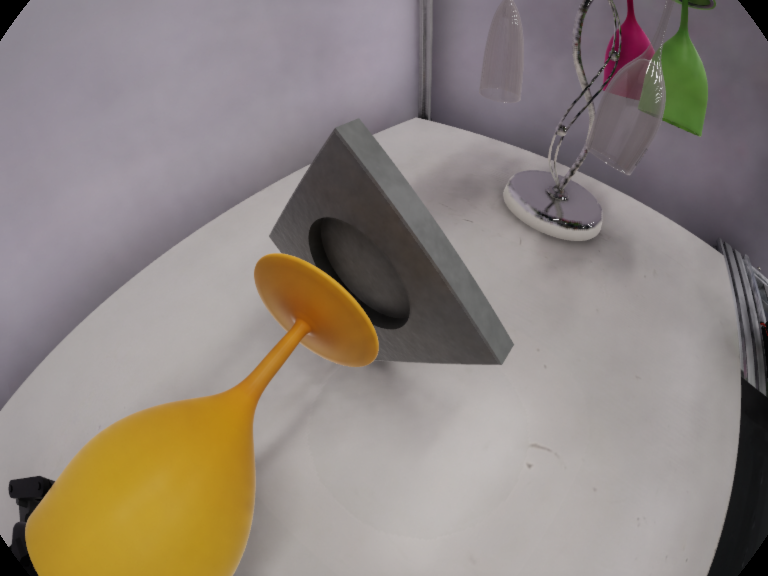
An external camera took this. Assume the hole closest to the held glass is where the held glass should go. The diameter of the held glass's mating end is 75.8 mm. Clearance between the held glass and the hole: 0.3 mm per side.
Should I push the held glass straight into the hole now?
Not yet. Tilt the held glass's tail end 8 degrees up in the image and 10 degrees away from the camera, pivoting on its leading end. Shift the held glass 5.7 mm away from the camera. Then slide it straight in.
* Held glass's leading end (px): [312, 314]
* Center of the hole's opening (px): [354, 277]
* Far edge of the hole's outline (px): [334, 294]
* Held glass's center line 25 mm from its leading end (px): [282, 350]
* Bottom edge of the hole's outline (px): [398, 328]
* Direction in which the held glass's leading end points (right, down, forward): [0.46, -0.64, 0.61]
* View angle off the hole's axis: 63 degrees
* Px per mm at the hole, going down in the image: 1.8
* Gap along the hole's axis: 34.0 mm
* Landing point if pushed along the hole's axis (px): [358, 274]
